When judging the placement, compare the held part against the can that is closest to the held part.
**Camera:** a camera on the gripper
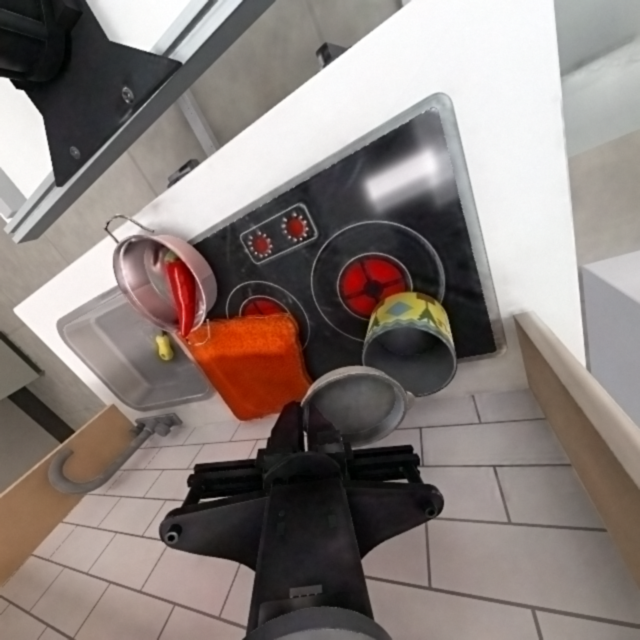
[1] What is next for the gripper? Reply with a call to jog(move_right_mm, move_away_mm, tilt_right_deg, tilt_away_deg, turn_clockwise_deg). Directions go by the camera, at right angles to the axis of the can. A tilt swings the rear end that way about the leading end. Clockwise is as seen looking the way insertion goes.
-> jog(31.7, -6.8, -21, 1, 0)
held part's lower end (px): [351, 401]
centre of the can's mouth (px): [406, 363]
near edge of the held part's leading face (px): [353, 365]
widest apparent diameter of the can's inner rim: 89 px
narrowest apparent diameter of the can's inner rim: 67 px
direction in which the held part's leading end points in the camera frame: [-0.08, -0.51, 0.86]
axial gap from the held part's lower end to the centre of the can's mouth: 37 mm
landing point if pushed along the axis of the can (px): [360, 363]
